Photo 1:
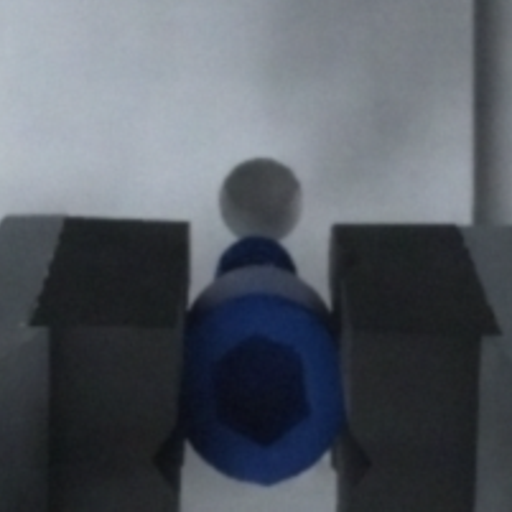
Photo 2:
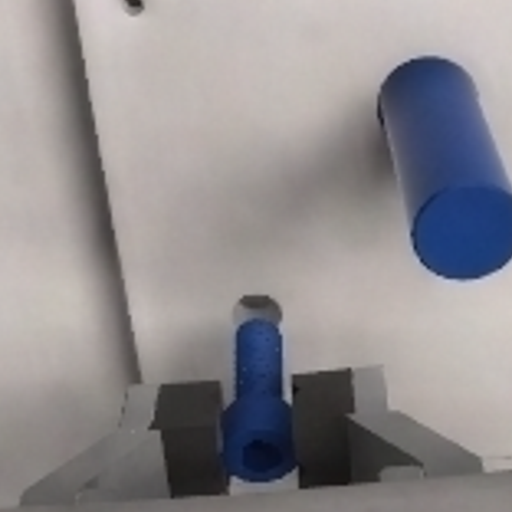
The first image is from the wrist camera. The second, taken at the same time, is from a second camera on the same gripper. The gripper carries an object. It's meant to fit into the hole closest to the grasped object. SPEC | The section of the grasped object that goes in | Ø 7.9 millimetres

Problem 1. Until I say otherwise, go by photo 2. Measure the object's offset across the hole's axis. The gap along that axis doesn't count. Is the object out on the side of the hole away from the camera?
No
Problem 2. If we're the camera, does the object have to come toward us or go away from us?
away from us
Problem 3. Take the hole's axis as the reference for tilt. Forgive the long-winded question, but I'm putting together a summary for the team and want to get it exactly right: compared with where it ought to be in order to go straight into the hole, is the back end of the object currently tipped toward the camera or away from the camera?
Away
